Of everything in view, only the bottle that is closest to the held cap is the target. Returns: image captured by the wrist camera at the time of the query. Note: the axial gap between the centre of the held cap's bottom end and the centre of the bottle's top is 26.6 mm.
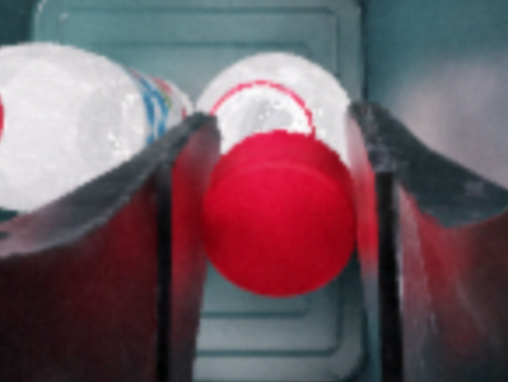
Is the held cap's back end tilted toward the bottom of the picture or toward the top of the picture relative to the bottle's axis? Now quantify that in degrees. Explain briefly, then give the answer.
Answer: Leading end at (281, 196)
10 mm back along its center line: (278, 223)
If it were straight, that would be at (279, 201)
The difference has a component of 22.1 px toward the bottom of the picture
At about 5.2 px/mm, that's 22.1 / 5.2 = 4.2 mm
Its back end leans asin(4.2 / 10) = 25° that way, so its leading end points toward the top of the picture
=> down, 25°

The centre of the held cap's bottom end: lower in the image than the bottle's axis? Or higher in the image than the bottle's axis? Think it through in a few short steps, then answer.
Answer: Leading end at (281, 196), bottle at (255, 136)
Gap along the axis ≈ 26.6 mm
Pushed straight on, it lands at (287, 187)
Its miss has a component of 50.6 px toward the bottom of the picture
Scale that way ≈ 3.93 px/mm
Offset = 50.6 / 3.93 = 12.9 mm
=> lower

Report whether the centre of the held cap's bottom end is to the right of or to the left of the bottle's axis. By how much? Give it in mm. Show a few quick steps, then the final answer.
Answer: Leading end at (281, 196), bottle at (255, 136)
Gap along the axis ≈ 26.6 mm
Pushed straight on, it lands at (287, 187)
Its miss has a component of 33.1 px to the right
Scale that way ≈ 3.87 px/mm
Offset = 33.1 / 3.87 = 8.6 mm
=> right, 8.6 mm
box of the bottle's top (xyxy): [207, 88, 302, 185]
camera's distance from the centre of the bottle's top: 16.2 cm
